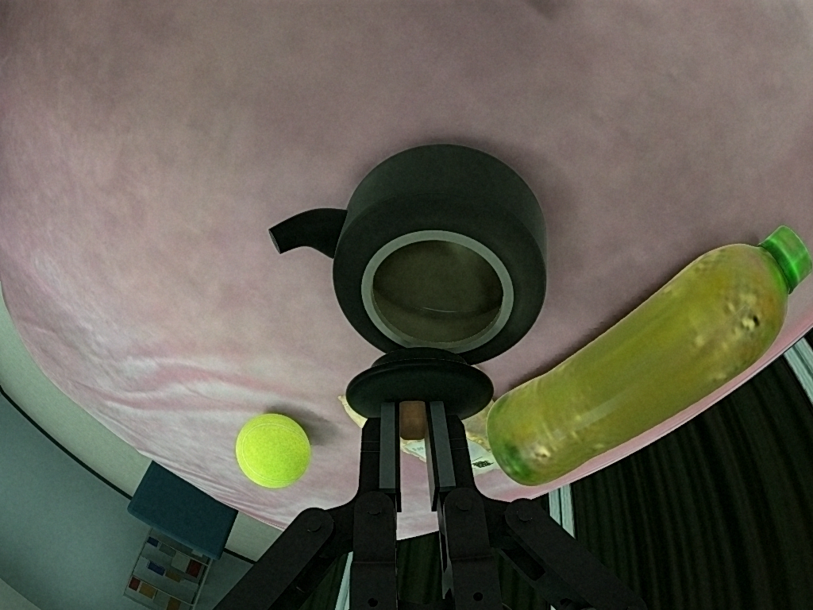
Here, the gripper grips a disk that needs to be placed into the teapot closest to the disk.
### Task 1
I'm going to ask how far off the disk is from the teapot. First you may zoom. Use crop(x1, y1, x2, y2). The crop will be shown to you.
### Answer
crop(270, 120, 620, 470)
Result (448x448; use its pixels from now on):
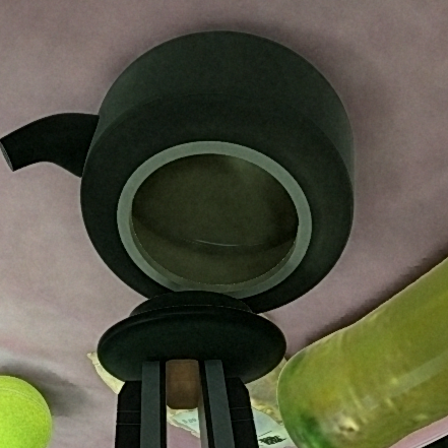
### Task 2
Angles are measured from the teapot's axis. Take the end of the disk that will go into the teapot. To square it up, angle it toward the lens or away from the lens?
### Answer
Away from the lens
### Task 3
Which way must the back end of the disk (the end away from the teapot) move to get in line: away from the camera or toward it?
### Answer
Toward it
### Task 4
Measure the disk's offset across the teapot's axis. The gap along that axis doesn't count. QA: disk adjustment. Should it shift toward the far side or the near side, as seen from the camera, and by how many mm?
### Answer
Near side, 34 mm
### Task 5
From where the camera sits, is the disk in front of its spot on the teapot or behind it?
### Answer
behind
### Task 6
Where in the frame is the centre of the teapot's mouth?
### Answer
[213, 230]
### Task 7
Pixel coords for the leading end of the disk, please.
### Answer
[190, 324]
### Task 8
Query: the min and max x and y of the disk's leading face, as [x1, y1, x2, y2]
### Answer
[127, 289, 253, 351]
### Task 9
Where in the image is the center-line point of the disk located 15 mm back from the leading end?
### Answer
[192, 365]
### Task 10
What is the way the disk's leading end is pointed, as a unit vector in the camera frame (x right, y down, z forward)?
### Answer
[-0.01, -0.77, 0.64]
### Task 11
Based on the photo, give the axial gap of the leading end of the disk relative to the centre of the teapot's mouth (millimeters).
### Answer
7 mm
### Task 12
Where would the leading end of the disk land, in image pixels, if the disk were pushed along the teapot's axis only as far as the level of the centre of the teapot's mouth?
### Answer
[193, 308]
